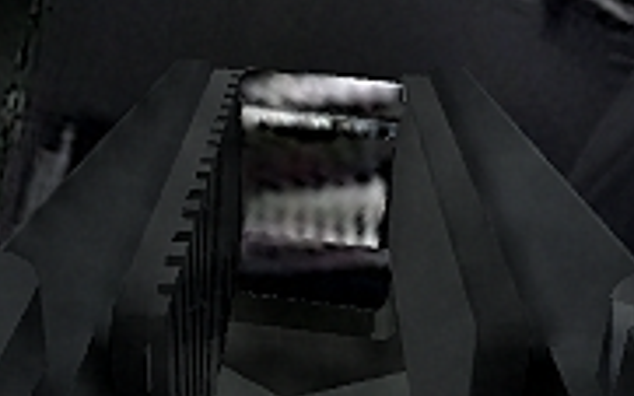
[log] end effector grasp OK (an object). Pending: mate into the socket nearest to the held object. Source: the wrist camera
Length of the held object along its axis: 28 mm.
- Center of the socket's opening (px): (306, 293)
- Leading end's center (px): (308, 279)
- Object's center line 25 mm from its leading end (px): (327, 98)
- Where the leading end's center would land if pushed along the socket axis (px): (307, 295)
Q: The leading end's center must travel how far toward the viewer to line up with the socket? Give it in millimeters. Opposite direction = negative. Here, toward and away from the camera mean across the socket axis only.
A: 0
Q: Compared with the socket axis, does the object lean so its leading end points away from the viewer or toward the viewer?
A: Away
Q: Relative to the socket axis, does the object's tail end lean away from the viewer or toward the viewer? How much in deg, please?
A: Toward, 6°
